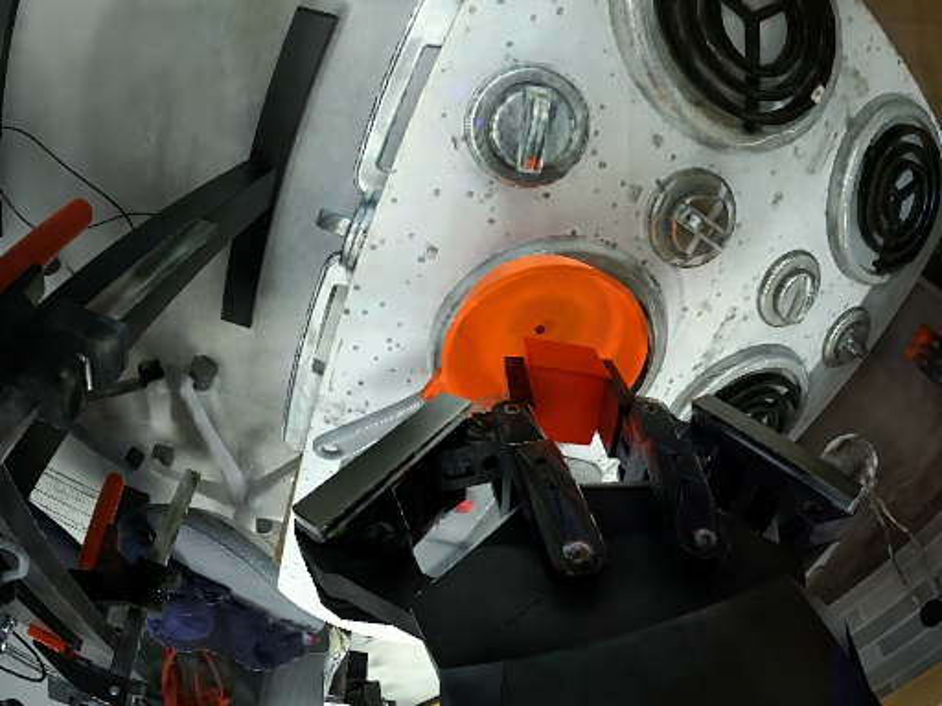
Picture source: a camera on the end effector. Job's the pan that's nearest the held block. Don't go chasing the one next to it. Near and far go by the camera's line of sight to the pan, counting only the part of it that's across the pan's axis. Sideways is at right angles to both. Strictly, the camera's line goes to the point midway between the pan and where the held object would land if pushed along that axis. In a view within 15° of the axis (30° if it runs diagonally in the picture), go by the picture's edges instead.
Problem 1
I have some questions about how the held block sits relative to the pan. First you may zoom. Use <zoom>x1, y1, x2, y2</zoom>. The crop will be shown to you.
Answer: <zoom>300, 130, 660, 490</zoom>
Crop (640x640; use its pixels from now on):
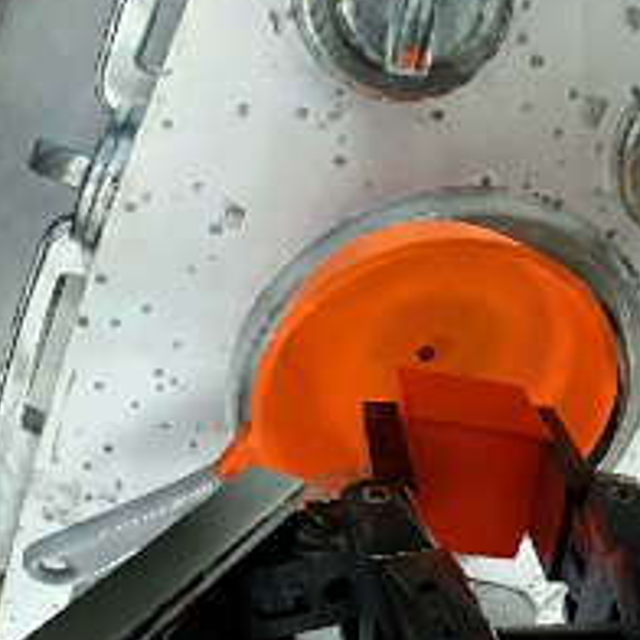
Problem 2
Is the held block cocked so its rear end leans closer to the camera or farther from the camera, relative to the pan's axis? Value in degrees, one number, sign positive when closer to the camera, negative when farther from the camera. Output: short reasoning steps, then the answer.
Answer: If it were straight, the held block would be seen about 41° from end-on
It's seen about 27° from end-on
Its rear end leans 41 - 27 = 14° closer to the camera, so its leading end points farther from the camera
Answer: 14
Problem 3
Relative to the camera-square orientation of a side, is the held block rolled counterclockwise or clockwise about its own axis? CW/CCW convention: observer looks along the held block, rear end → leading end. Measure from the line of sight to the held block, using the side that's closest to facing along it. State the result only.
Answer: Clockwise
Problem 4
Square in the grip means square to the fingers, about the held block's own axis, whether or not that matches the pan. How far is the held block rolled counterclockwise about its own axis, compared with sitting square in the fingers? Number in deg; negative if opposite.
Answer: -8
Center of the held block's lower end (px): (446, 432)
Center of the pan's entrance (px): (441, 411)
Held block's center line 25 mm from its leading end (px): (463, 485)
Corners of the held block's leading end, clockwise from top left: (396, 363), (524, 384), (491, 494), (370, 477)
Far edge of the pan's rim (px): (479, 525)
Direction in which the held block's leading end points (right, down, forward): [0.02, -0.39, 0.92]
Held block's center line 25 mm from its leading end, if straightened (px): (471, 506)
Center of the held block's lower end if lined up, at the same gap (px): (448, 431)
